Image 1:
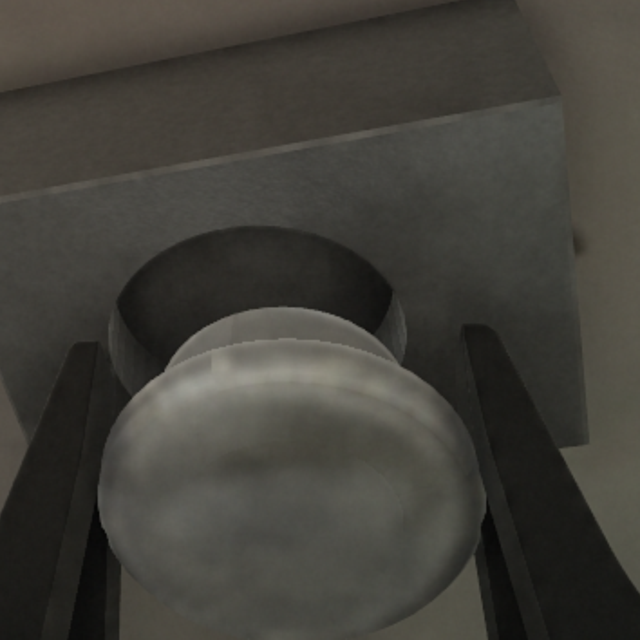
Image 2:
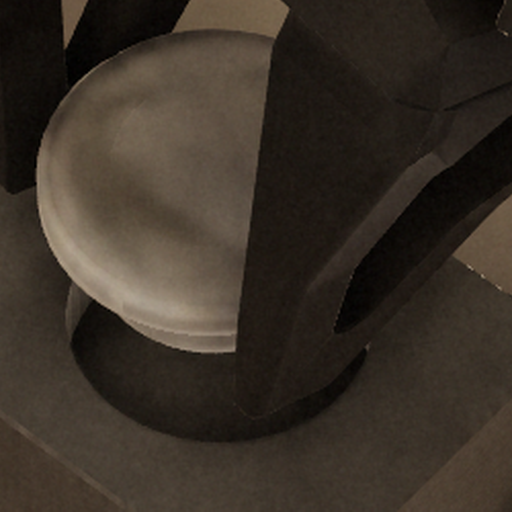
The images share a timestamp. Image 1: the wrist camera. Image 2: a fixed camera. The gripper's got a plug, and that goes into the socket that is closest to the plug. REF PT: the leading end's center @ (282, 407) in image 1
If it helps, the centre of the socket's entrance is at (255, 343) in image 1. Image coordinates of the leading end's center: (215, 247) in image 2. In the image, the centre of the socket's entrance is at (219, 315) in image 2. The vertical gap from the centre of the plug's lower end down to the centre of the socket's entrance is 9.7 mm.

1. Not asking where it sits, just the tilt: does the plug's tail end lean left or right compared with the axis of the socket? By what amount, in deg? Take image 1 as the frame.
Left, 1 degree
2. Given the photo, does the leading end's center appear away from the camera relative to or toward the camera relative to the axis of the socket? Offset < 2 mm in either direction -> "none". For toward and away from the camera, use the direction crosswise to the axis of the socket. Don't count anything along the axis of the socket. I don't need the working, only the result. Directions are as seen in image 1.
none
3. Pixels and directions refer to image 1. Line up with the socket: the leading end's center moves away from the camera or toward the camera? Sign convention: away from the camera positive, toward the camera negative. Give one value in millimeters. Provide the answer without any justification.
-2
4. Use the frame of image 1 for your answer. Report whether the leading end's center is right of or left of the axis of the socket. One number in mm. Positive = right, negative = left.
+3
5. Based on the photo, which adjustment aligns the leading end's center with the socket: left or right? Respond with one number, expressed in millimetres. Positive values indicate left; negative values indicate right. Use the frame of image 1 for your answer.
+3
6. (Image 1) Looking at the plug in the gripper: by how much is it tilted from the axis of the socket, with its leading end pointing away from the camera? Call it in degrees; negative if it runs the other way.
+4
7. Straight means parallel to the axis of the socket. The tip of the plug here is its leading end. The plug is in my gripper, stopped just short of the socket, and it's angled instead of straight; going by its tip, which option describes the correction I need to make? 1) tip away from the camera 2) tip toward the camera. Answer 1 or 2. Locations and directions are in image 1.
2
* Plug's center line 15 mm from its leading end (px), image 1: (287, 500)
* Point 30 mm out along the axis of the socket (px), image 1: (267, 538)
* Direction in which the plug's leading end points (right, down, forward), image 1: [0.10, -0.48, 0.87]
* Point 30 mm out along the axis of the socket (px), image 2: (224, 165)
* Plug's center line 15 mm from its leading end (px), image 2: (213, 177)
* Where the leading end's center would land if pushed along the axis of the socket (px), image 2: (214, 294)
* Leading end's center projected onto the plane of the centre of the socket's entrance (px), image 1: (278, 351)
